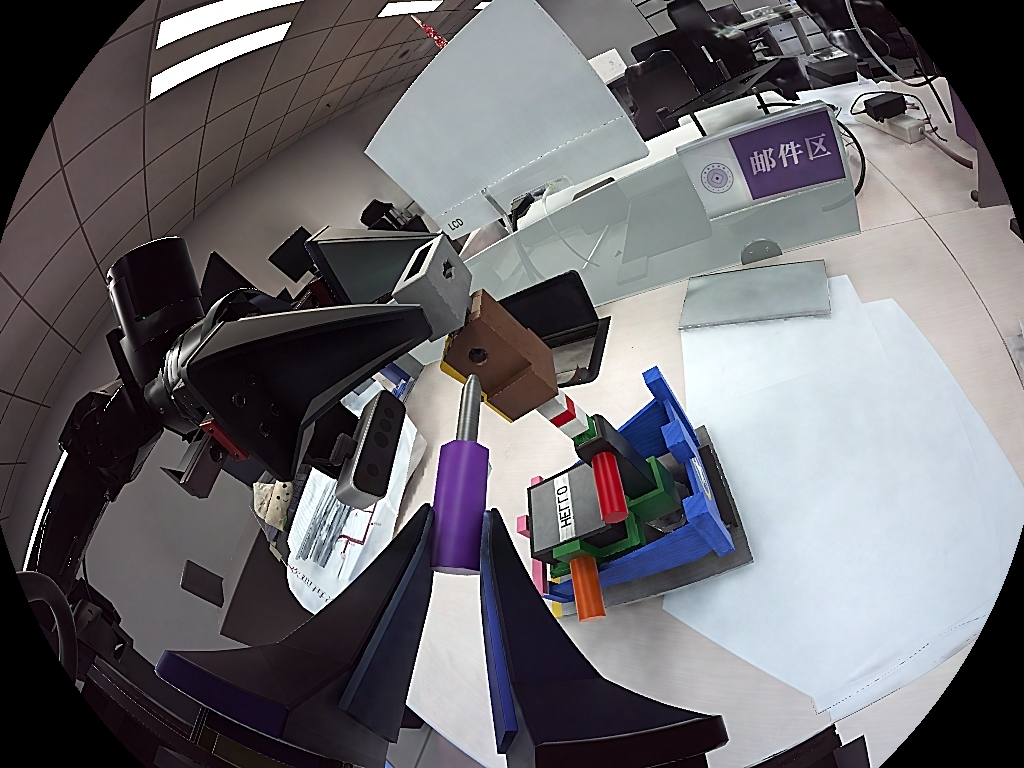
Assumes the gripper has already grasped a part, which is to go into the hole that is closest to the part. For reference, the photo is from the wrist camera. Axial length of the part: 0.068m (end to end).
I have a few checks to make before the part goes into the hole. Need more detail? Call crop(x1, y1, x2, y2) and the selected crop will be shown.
crop(380, 270, 540, 430)
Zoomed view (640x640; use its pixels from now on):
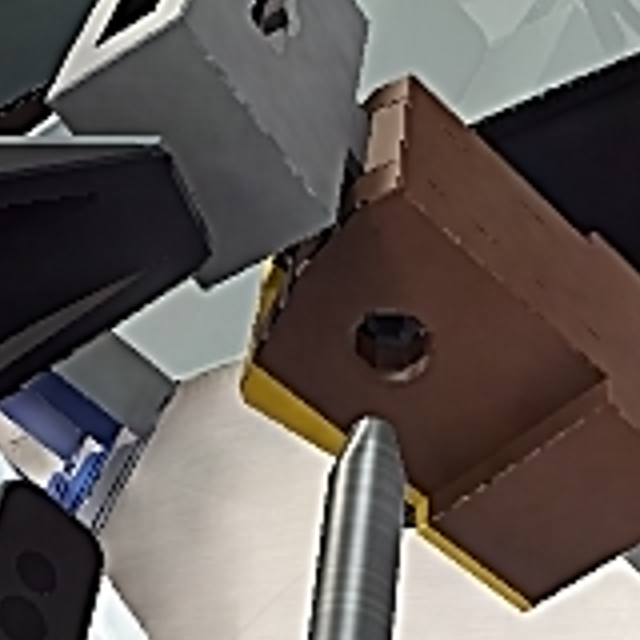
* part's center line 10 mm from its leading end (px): (363, 519)

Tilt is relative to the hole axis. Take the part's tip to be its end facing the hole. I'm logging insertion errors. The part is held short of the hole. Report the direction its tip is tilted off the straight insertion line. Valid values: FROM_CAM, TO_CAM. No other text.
TO_CAM

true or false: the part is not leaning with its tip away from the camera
true
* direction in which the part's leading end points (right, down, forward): [0.02, -0.79, 0.61]
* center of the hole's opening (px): (389, 346)
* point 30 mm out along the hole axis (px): (371, 558)

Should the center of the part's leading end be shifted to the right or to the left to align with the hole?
right

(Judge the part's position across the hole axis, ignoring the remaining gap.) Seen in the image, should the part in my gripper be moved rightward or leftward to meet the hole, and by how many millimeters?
Rightward, 0.9 mm
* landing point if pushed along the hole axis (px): (384, 310)

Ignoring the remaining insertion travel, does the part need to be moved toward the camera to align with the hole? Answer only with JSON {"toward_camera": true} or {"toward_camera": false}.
{"toward_camera": false}

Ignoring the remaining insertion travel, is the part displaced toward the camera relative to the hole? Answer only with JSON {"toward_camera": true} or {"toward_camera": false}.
{"toward_camera": true}
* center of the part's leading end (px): (373, 428)
